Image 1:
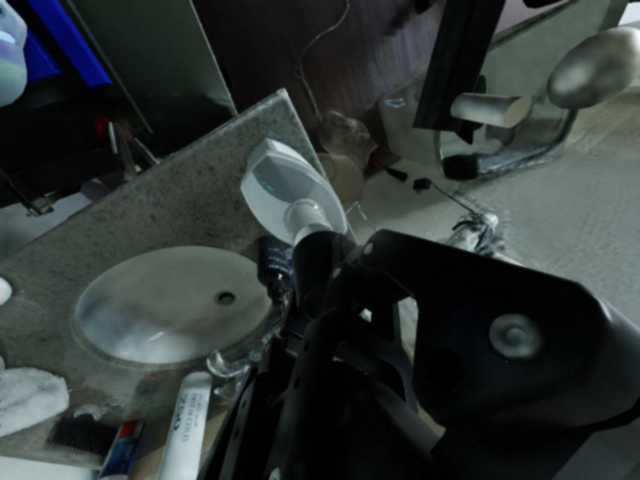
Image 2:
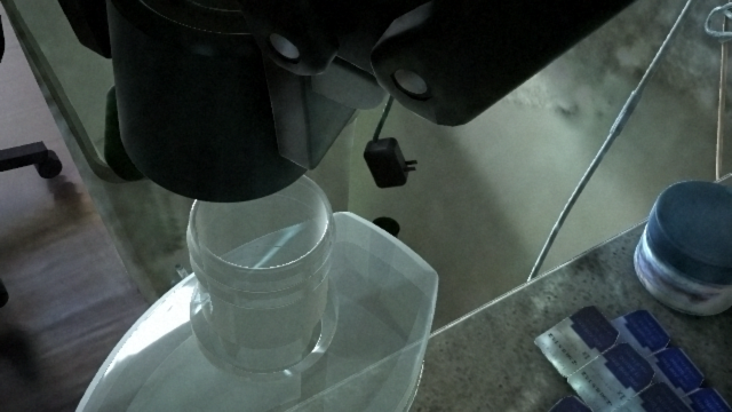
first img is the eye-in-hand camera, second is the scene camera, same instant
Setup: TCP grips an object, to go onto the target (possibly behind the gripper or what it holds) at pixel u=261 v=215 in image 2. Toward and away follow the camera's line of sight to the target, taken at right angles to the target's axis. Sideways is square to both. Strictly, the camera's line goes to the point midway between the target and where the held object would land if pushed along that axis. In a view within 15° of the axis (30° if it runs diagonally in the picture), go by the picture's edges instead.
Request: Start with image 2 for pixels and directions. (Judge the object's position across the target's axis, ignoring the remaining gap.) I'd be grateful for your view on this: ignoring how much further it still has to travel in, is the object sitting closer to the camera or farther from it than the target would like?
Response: closer
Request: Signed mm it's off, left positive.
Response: 7.0 mm
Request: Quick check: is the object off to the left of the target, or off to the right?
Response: It's off to the left.
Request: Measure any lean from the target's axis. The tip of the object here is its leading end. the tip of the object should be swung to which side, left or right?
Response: right
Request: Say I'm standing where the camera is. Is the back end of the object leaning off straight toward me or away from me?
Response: Toward
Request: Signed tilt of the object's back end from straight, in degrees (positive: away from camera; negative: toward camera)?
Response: -5.2°
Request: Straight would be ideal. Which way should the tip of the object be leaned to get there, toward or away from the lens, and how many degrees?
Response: Toward the lens, 5.2°
